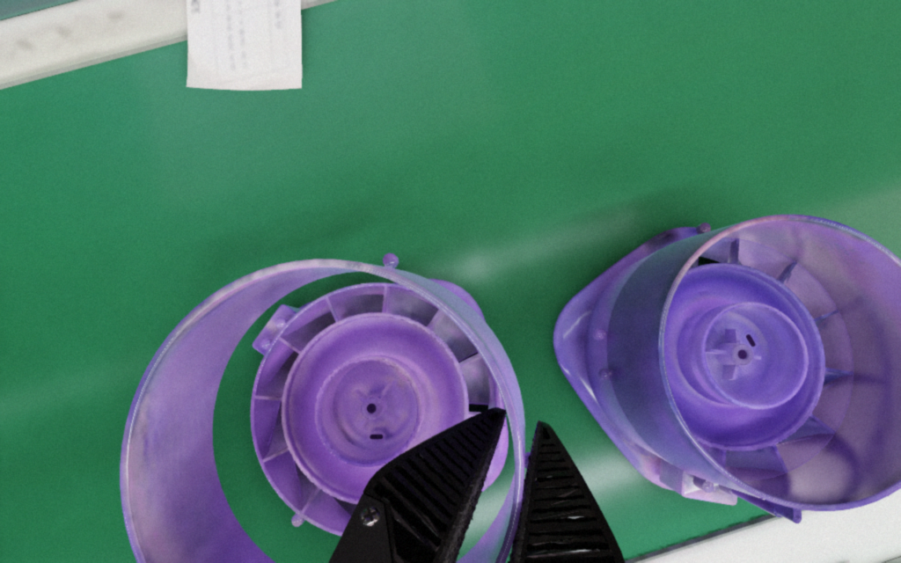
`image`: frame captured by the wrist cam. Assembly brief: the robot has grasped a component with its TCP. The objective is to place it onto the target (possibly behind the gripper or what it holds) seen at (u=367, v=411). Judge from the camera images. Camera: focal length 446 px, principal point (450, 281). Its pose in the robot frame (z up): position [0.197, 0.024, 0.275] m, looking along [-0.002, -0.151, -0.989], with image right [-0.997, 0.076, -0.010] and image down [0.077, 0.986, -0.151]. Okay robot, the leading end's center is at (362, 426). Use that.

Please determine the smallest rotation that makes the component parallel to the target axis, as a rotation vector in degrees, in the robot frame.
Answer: [3, -4, 0]
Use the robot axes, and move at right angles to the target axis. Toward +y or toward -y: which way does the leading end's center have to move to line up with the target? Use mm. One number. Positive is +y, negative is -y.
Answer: -1.7
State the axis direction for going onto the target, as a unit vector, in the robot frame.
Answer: [0.00, 0.00, -1.00]
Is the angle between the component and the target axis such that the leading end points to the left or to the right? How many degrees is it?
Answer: 4° right
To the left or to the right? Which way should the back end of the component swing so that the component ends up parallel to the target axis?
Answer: right
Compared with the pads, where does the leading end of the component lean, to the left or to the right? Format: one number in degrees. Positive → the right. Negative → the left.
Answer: -9
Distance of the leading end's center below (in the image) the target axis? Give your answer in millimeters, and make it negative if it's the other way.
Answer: 1.4
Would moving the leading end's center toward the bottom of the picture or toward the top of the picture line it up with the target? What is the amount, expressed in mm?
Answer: 1.4 mm up
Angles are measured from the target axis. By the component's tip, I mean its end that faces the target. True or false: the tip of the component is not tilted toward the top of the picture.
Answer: False
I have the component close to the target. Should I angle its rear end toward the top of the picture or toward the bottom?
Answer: Top
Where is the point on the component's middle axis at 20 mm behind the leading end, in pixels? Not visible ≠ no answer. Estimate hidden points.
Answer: (346, 438)
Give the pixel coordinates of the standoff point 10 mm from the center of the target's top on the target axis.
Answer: (363, 414)
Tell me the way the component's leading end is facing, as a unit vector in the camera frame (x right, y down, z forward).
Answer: [0.07, 0.10, 0.99]
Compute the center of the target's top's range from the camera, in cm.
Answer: 21.9 cm
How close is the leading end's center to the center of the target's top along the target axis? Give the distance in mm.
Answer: Can't tell exactly when looking along the axis: roughly 26 to 49 mm. A side view would help.
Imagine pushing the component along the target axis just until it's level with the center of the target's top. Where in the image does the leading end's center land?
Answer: (376, 414)
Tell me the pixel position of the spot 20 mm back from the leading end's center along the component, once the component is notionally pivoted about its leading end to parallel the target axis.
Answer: (350, 435)
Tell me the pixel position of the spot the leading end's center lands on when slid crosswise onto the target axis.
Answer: (351, 422)
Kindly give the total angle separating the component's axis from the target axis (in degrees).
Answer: 5
